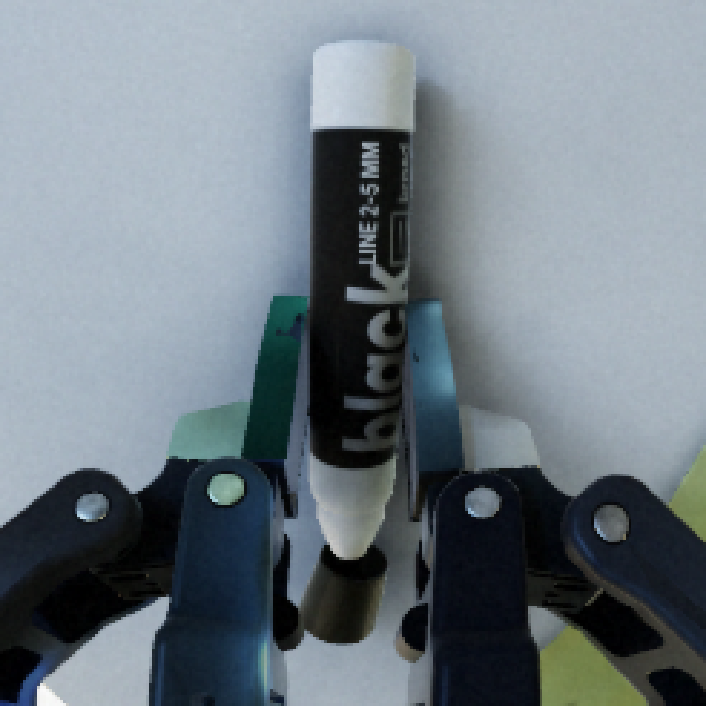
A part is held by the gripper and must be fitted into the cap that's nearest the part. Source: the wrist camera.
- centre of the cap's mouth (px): (354, 559)
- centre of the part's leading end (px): (349, 548)
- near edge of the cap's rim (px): (348, 578)
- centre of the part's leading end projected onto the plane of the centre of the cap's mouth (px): (346, 558)
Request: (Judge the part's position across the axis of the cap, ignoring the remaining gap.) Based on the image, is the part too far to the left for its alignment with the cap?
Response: Yes
